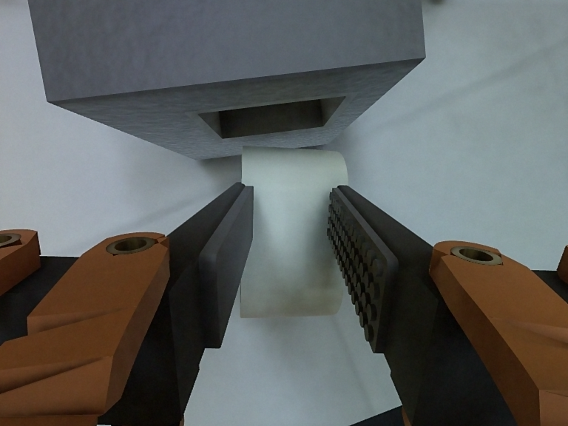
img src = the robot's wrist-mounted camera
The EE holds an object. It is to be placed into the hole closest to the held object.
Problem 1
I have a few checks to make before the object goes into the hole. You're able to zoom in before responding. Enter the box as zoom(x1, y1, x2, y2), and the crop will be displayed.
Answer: zoom(120, 50, 420, 350)
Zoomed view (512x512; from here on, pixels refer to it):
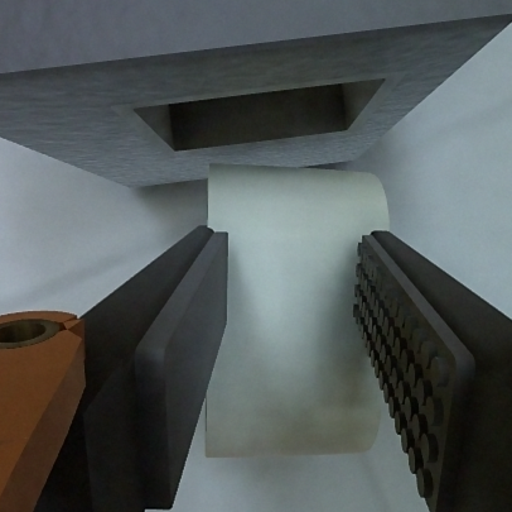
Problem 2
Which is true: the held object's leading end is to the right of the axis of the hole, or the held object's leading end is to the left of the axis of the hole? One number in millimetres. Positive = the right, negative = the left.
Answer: 5.3
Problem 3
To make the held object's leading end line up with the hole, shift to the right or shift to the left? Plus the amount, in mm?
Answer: 5.3 mm left
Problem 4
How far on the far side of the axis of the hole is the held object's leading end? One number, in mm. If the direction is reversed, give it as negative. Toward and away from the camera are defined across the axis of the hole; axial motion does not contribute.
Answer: 24.8
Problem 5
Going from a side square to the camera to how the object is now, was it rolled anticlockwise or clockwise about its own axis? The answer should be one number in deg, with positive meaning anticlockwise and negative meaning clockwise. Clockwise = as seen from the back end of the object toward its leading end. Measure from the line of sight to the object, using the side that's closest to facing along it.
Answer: -10
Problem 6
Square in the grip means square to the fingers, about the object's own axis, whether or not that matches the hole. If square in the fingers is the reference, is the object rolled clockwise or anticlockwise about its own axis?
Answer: clockwise
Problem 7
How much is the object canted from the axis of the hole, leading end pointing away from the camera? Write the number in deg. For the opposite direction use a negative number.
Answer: 0
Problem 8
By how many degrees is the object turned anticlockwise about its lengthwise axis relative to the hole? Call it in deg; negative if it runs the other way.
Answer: -7
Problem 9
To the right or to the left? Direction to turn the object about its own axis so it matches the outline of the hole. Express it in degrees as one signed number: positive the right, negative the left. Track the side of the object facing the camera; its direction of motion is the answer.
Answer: -7
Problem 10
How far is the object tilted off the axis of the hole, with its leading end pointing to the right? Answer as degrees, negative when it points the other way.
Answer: 9
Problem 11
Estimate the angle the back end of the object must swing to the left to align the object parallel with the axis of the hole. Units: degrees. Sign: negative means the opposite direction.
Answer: -9
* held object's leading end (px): (289, 168)
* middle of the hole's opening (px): (260, 121)
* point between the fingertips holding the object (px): (292, 276)
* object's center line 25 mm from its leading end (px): (286, 263)
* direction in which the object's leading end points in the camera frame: [0.03, -1.00, -0.09]
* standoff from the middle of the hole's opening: 6.8 mm
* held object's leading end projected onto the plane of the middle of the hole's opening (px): (286, 141)
